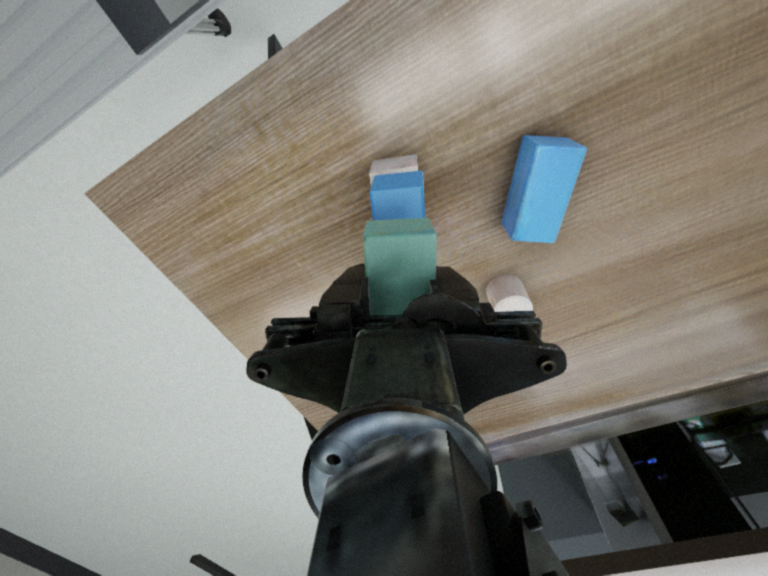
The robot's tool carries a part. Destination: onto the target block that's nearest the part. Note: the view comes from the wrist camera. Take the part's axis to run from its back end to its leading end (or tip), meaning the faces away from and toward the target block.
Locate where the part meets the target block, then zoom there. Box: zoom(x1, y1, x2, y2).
zoom(260, 120, 510, 370)
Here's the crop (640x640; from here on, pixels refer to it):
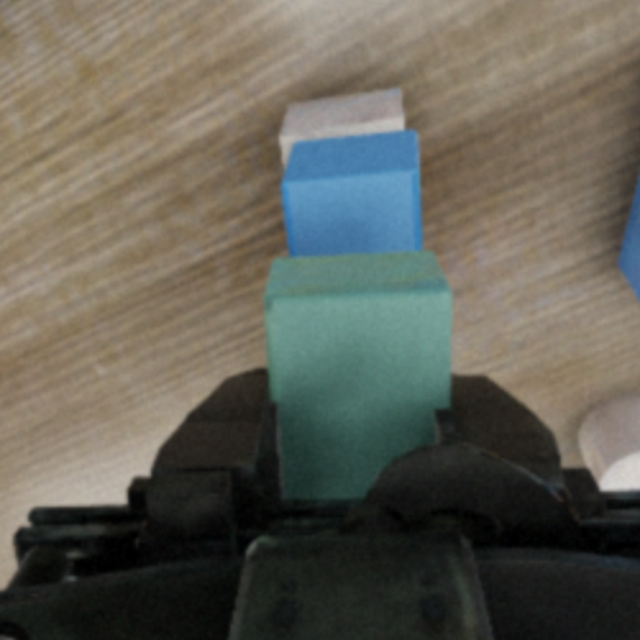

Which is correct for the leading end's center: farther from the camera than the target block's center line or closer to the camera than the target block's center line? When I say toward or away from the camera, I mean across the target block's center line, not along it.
farther

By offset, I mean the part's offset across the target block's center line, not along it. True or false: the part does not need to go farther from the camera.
True

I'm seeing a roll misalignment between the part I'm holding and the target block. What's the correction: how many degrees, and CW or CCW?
3° CCW

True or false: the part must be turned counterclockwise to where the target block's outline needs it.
True

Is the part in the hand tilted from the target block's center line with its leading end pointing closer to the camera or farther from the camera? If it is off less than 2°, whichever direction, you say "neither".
farther

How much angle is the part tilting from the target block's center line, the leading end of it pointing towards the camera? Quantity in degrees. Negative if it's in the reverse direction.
-11
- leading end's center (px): (357, 407)
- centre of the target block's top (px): (360, 309)
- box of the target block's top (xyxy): [277, 168, 431, 428]
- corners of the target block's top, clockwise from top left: (277, 180), (420, 168), (431, 421), (309, 428)
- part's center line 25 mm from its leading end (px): (357, 459)
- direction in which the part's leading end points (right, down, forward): [0.04, -0.38, 0.92]
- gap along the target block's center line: 34.2 mm
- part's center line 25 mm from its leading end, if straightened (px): (354, 482)
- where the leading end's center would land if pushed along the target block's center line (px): (360, 327)
